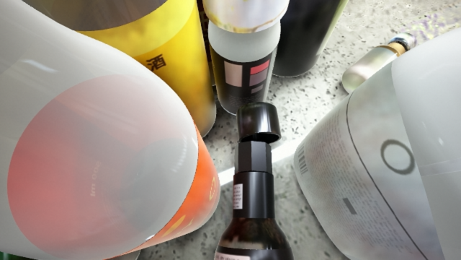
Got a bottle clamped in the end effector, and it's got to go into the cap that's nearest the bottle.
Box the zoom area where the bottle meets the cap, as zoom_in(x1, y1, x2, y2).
zoom_in(160, 70, 350, 260)
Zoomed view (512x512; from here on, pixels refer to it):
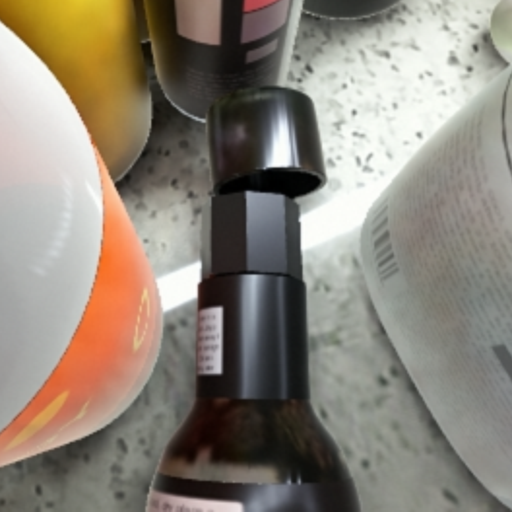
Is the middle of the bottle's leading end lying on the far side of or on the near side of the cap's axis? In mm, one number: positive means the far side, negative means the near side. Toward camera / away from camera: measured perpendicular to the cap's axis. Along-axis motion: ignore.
1.6
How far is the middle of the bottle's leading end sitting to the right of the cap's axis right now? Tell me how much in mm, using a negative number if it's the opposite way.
-6.1
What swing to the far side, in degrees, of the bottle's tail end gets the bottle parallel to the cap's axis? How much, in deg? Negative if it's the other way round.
2
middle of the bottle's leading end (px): (249, 206)
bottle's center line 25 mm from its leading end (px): (251, 294)
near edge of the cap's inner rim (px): (268, 171)
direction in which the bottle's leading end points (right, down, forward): [0.02, -0.93, 0.35]
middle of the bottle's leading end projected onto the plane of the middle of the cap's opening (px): (248, 190)
